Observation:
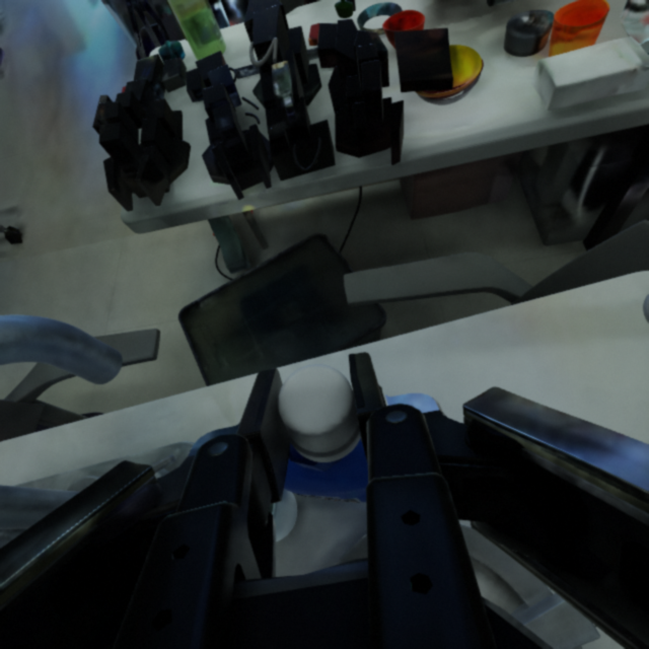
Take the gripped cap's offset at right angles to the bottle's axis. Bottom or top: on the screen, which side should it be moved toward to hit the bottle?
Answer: bottom
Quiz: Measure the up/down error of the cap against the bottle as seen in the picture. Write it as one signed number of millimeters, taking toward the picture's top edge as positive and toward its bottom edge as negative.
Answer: +3.1 mm
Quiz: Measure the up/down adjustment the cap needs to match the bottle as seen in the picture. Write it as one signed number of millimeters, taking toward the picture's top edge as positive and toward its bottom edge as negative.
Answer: -3.1 mm
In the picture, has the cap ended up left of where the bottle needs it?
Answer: No
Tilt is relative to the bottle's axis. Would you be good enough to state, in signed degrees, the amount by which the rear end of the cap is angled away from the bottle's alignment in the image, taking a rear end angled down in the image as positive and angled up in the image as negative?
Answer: -6°
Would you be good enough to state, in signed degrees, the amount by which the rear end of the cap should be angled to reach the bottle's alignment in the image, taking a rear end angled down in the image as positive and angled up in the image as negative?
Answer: +6°
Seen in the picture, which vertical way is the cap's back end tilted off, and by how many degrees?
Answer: Up, 6°
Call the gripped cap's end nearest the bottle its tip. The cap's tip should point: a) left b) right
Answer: b
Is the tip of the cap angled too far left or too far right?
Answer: Too far left
